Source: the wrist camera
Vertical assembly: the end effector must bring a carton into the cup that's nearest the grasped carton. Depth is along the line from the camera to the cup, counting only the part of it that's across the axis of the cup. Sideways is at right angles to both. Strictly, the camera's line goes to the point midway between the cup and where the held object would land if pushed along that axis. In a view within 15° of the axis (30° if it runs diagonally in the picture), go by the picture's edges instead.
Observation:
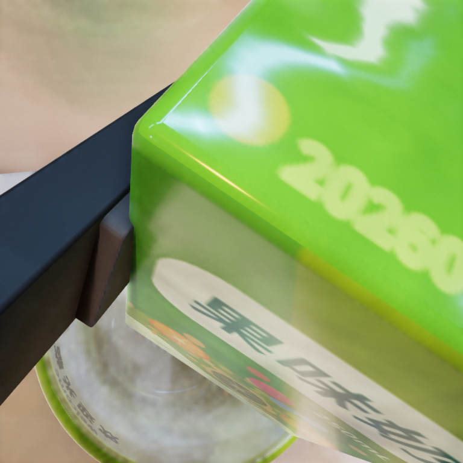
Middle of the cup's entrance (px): (204,307)
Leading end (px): (241,323)
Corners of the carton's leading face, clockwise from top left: (195,222), (344,323), (293,436), (122,322)
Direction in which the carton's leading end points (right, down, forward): [-0.25, 0.33, 0.91]
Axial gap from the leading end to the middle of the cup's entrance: 9 mm
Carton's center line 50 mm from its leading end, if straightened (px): (317,290)
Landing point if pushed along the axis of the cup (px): (233,326)
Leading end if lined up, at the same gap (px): (211,302)
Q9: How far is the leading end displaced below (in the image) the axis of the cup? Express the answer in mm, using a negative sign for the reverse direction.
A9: 11
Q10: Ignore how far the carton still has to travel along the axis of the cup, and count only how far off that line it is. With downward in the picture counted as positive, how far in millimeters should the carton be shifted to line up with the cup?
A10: -11 mm
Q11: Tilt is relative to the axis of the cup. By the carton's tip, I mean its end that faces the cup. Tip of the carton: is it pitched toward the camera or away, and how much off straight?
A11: Away, 5°
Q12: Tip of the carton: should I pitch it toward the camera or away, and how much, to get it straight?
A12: Toward, 5°
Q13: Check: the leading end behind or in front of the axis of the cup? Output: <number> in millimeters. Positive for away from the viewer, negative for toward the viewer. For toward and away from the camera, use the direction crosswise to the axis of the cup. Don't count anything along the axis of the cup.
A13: 6
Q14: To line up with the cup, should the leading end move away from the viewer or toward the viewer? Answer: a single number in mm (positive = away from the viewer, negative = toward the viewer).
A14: -6
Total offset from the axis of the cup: 12 mm
